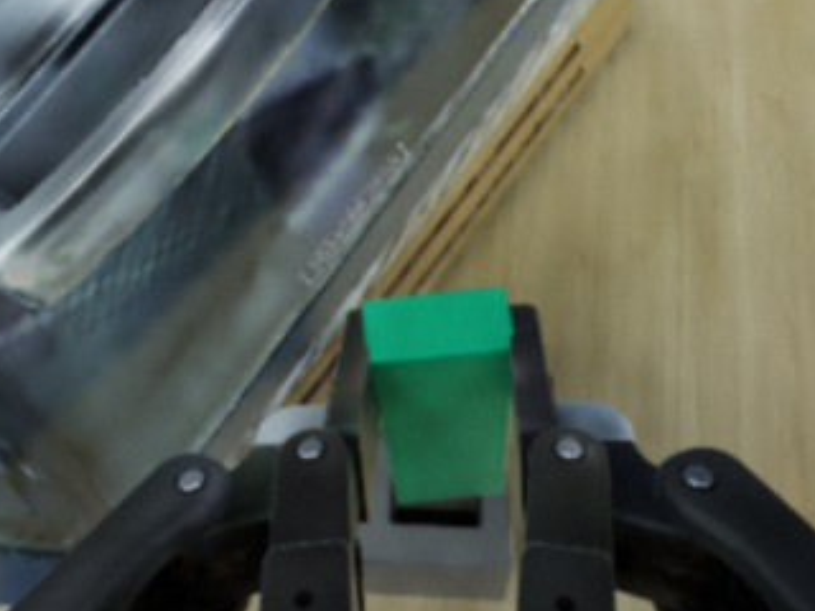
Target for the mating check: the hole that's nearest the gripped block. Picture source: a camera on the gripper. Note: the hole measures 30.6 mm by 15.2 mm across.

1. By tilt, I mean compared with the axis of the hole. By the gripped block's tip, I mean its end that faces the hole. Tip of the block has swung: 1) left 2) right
2
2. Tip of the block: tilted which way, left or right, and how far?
2° to the right
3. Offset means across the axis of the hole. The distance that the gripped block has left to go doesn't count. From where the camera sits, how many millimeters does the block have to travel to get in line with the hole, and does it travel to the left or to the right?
3 mm, to the left
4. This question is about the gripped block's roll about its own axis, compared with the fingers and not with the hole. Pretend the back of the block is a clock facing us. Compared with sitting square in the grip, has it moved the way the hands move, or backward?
It has moved backward, 6°.
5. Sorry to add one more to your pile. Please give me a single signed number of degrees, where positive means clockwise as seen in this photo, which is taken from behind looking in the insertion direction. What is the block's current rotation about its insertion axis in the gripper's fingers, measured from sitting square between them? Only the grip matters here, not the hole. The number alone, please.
-6
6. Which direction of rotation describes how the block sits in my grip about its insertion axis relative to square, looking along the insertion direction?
Counterclockwise
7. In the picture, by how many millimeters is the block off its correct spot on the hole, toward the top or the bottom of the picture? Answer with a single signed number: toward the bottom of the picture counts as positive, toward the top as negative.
+7 mm
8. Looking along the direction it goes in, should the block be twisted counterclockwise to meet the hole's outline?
No.
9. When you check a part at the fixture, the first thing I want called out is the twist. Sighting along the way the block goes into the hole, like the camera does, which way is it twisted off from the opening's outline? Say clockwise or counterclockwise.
counterclockwise
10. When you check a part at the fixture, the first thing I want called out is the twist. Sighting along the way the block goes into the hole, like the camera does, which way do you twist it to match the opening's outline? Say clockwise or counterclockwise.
clockwise
